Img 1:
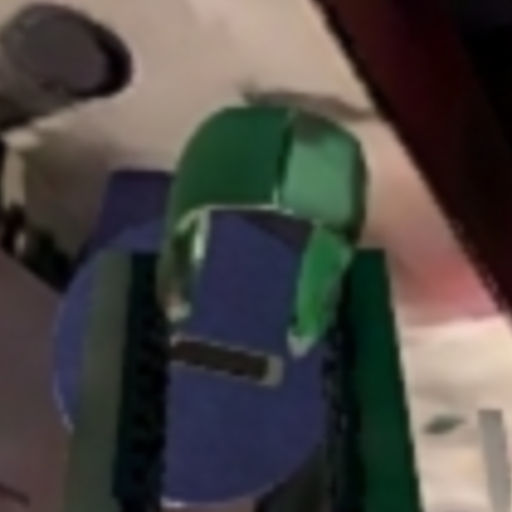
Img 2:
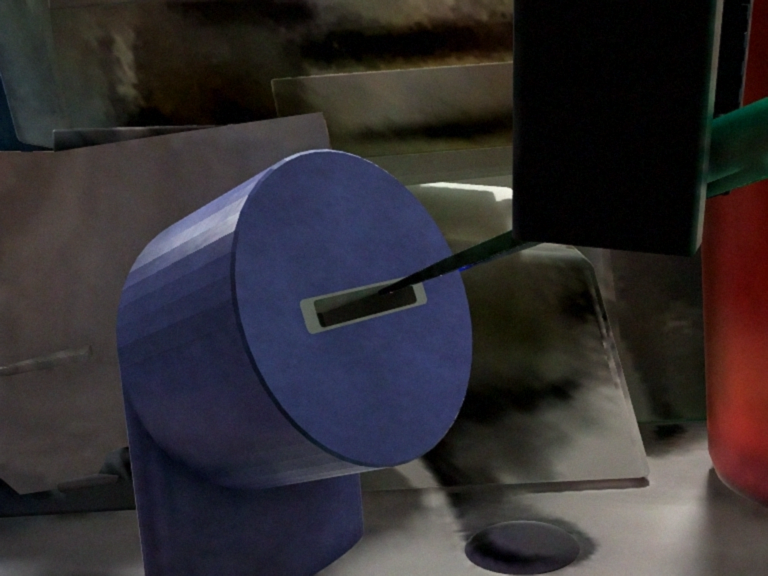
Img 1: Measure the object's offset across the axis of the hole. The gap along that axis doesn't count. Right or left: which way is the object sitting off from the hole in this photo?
right
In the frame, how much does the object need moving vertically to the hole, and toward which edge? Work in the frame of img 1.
1 mm, toward the top edge
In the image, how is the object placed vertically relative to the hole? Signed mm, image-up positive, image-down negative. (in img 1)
-1 mm
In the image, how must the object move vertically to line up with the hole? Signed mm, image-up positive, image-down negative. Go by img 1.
+1 mm
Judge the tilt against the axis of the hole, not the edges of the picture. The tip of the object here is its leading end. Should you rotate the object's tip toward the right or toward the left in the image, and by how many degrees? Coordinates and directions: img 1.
Toward the left, 5.9°
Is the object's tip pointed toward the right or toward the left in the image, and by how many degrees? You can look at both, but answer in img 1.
Toward the right, 5.9°
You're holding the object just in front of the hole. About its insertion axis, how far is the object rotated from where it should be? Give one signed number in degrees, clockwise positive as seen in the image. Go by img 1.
-2.6°
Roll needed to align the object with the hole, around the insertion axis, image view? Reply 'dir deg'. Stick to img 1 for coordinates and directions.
cw 2.6
